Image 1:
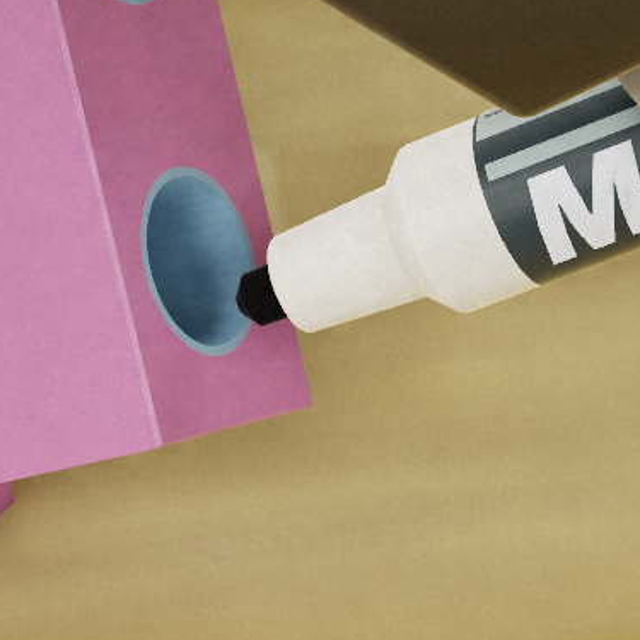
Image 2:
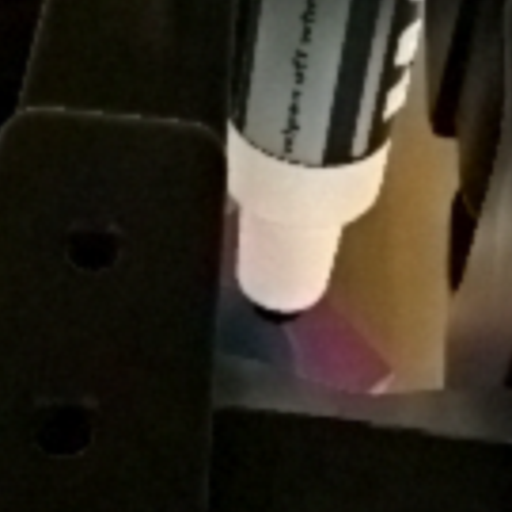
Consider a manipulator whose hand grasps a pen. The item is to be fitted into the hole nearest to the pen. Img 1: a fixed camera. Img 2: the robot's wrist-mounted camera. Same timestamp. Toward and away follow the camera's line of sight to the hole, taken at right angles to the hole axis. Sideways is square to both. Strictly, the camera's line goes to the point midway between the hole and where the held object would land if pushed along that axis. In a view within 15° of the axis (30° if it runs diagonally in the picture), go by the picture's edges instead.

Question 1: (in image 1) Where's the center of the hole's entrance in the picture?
(200, 260)
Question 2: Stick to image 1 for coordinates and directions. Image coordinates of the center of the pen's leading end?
(241, 304)
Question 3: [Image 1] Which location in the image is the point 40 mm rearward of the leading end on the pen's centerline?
(593, 168)
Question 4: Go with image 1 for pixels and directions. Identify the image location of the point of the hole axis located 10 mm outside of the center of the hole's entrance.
(278, 240)
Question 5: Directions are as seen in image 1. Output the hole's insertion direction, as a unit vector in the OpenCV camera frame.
[-0.80, 0.18, 0.57]
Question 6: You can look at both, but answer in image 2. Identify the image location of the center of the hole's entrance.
(223, 348)
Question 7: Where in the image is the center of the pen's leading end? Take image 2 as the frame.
(275, 312)
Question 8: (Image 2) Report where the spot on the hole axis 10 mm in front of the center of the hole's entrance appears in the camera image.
(253, 296)
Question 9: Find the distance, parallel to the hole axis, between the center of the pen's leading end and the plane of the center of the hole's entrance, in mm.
4.7 mm
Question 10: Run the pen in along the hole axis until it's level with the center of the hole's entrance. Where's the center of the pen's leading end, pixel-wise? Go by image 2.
(261, 336)
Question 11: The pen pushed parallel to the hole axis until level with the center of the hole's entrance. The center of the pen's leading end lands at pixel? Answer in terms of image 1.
(204, 313)
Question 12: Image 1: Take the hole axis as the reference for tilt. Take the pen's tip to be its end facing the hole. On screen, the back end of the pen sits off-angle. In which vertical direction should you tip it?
Down
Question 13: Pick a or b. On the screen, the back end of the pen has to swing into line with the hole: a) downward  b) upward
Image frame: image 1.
a
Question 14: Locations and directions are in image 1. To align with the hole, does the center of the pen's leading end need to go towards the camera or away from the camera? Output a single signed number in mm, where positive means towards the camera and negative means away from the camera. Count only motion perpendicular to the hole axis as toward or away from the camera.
-1.5
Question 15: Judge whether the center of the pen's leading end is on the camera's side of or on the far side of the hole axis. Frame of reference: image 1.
camera's side
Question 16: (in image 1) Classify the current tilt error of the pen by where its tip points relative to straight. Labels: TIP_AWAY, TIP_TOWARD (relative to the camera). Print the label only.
TIP_TOWARD
